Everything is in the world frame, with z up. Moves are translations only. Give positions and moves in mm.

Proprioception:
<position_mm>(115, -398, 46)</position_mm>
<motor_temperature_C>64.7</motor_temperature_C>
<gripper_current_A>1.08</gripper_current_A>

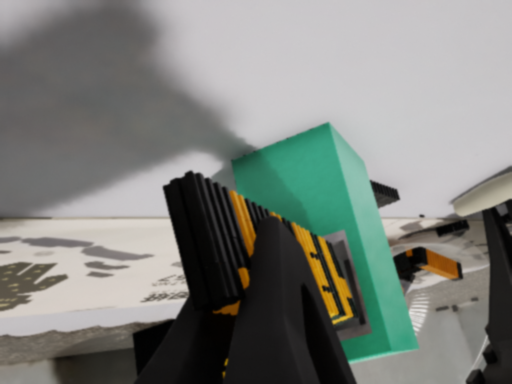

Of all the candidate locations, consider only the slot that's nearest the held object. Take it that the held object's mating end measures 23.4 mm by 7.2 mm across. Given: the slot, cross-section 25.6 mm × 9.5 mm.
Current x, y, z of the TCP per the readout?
(115, -398, 46)

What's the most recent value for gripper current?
1.08 A
